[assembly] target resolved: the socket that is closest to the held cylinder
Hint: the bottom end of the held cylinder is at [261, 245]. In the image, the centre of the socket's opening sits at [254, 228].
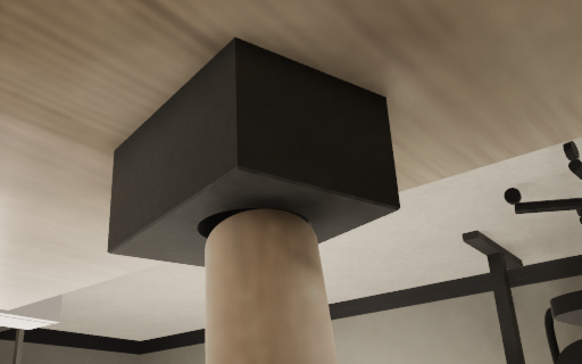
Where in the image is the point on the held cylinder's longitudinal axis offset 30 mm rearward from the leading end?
[271, 345]
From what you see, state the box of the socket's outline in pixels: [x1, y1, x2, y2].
[197, 207, 310, 245]
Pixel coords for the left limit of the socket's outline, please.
[197, 230]
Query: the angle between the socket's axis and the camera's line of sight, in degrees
71°
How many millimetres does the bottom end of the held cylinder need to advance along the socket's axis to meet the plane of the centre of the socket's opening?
7.9 mm
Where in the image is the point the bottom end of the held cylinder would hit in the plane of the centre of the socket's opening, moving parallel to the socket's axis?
[260, 217]
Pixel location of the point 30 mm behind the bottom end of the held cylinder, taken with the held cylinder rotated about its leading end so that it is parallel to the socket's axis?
[265, 362]
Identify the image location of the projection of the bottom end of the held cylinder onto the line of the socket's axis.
[255, 255]
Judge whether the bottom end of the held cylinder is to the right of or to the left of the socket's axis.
Right
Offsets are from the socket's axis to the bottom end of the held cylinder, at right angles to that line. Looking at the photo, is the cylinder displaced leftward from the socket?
No
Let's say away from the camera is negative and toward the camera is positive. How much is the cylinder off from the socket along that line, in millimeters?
+8.4 mm
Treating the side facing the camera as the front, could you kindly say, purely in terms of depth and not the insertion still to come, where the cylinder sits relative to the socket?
In front of it
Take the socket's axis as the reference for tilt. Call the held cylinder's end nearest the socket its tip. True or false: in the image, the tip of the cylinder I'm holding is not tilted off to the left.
False
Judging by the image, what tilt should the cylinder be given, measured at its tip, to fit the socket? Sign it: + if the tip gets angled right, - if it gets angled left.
3°
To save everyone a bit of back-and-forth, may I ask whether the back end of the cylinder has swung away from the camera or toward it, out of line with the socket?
Toward
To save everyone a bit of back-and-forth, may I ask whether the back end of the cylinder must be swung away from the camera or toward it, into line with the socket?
Away
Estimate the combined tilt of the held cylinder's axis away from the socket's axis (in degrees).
23°
